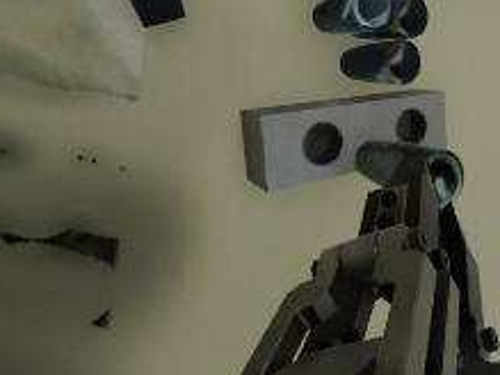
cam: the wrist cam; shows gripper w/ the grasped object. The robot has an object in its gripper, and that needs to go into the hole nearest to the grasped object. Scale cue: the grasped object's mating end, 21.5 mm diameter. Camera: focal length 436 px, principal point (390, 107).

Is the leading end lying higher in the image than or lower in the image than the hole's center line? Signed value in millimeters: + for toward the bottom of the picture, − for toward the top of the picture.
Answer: +0.2
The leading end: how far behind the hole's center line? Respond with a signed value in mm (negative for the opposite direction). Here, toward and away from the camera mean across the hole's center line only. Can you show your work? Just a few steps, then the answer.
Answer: Leading end at (371, 158), hole at (323, 143)
Gap along the axis ≈ 26.4 mm
Pushed straight in, it lands at (345, 150)
Its miss has a component of 22.9 px away from the viewer
Scale that way ≈ 1.66 px/mm
Offset = 22.9 / 1.66 = 13.8 mm
=> +13.8
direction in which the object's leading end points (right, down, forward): [-0.56, -0.06, 0.83]
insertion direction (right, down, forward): [-0.57, -0.06, 0.82]
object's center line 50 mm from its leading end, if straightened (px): (439, 179)
